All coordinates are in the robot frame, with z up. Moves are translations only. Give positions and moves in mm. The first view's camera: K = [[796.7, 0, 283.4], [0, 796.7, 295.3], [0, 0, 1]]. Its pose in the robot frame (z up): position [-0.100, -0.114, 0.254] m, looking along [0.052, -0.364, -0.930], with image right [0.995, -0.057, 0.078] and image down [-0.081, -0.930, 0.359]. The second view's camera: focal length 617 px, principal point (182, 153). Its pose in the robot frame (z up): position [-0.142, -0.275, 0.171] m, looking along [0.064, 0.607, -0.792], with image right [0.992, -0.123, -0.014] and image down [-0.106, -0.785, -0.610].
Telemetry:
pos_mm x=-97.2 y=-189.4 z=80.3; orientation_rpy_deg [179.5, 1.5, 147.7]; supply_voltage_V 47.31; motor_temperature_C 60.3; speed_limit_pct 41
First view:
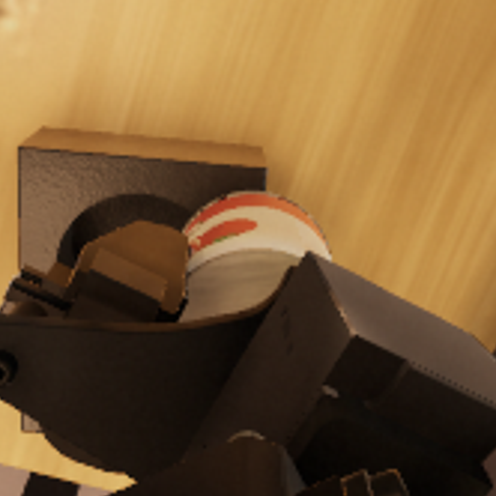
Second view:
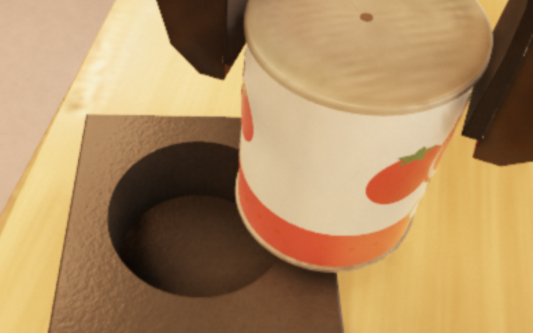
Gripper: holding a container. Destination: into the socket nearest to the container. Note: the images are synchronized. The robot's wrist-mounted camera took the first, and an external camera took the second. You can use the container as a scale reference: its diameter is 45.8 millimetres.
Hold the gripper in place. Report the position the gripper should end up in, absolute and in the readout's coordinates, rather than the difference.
x=-97.2 y=-189.4 z=80.3
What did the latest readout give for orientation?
[179.5, 1.5, 147.7]
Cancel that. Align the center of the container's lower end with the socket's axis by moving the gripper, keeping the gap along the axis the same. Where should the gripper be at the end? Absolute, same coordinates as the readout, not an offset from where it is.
x=-130.1 y=-189.2 z=80.3
